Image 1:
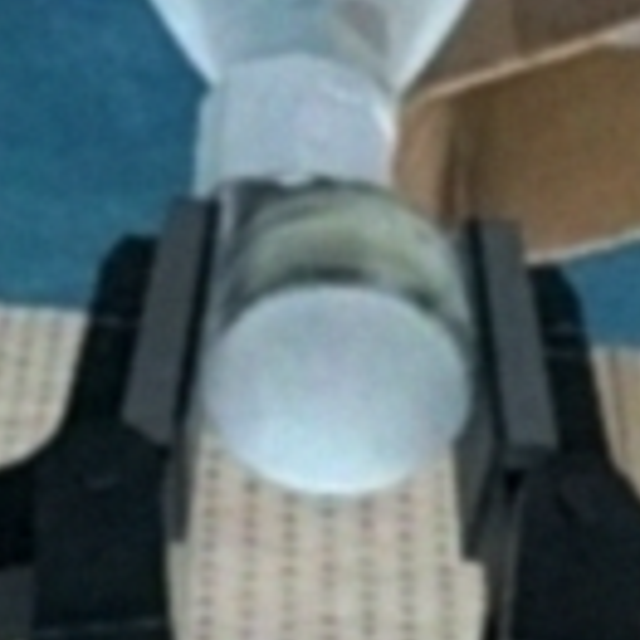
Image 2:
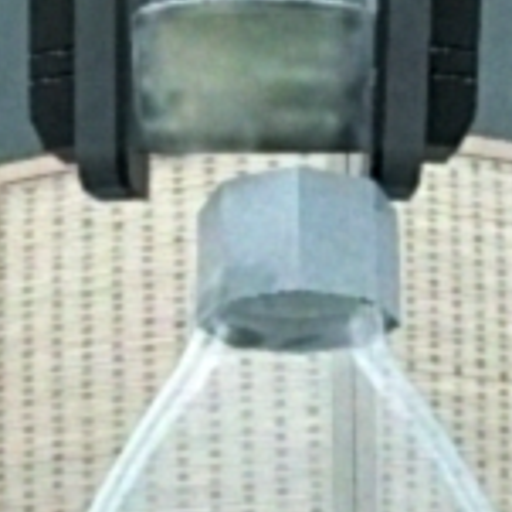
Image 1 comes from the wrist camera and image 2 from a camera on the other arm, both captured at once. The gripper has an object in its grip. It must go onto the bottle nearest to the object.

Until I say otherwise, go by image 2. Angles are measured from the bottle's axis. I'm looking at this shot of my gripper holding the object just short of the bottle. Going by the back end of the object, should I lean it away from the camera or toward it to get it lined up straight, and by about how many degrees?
Away from the camera, 33°

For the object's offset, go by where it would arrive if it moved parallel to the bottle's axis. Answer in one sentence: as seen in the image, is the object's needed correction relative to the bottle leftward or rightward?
Its needed correction is rightward.

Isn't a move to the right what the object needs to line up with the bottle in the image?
Yes
